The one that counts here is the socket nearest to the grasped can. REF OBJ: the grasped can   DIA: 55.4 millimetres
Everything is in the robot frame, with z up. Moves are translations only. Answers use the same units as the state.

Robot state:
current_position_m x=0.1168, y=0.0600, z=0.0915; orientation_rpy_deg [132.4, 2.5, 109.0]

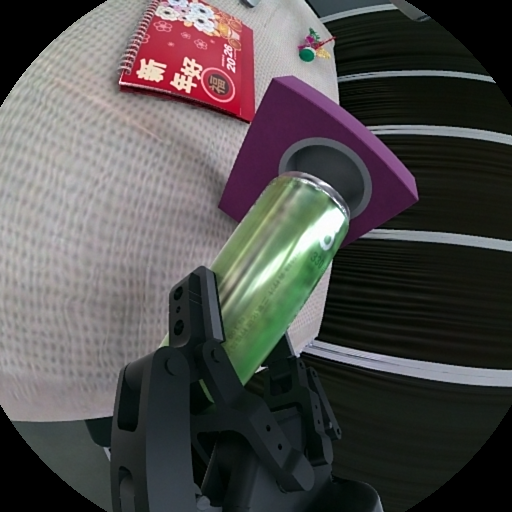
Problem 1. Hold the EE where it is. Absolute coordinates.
x=0.1168, y=0.0600, z=0.0915
